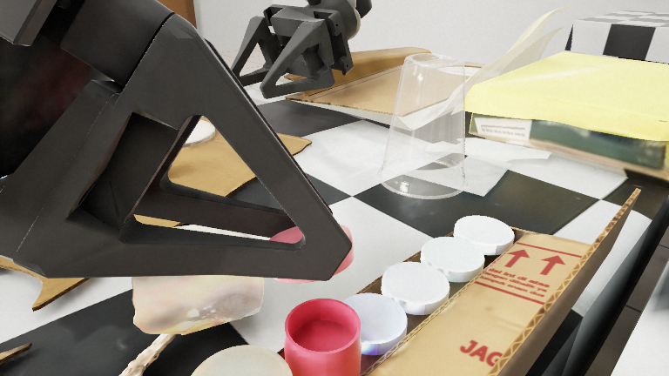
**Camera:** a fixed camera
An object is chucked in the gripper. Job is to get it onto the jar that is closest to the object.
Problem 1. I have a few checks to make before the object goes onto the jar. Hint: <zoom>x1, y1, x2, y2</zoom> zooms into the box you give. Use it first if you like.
<zoom>230, 186, 420, 376</zoom>
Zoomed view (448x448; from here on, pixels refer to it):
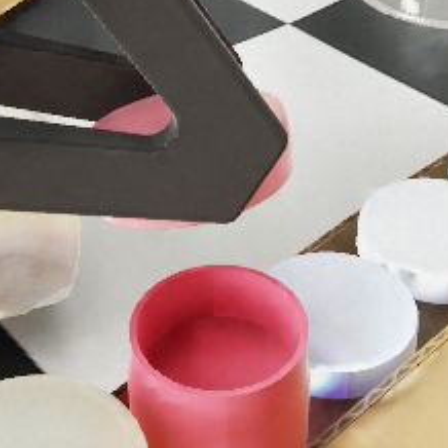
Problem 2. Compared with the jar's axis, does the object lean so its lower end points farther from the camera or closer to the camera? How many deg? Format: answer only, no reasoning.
11.9 deg closer
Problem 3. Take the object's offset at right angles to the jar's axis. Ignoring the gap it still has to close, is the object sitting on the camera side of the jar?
No
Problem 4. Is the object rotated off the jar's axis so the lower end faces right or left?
Right
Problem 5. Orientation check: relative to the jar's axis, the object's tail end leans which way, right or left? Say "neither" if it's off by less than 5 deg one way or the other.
Left
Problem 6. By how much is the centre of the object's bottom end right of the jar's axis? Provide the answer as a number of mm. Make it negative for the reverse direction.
-3.6
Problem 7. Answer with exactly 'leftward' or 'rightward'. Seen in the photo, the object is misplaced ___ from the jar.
leftward
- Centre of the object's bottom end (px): [192, 178]
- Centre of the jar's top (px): [219, 325]
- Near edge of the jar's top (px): [221, 397]
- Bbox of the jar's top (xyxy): [129, 264, 307, 395]
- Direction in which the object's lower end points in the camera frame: [0.16, 0.95, 0.27]
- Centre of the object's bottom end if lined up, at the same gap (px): [219, 251]
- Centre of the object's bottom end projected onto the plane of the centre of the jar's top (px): [193, 248]
